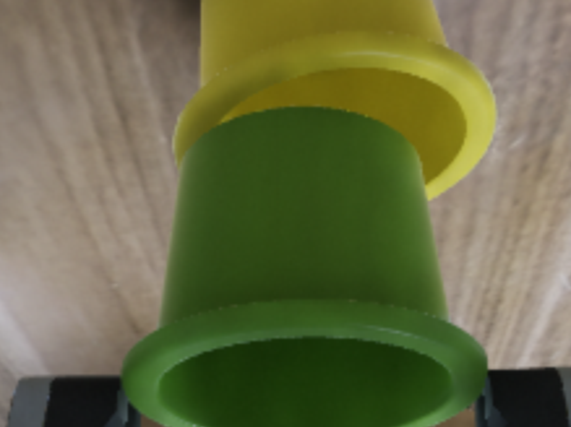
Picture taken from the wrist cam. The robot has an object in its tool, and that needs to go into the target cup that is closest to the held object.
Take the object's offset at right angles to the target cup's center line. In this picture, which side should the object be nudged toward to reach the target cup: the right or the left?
It should be nudged toward the right.

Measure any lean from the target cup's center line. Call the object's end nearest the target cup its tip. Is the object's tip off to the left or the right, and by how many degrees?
The right, 5.3°

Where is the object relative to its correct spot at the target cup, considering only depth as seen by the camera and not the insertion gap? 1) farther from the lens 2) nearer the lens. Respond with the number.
2
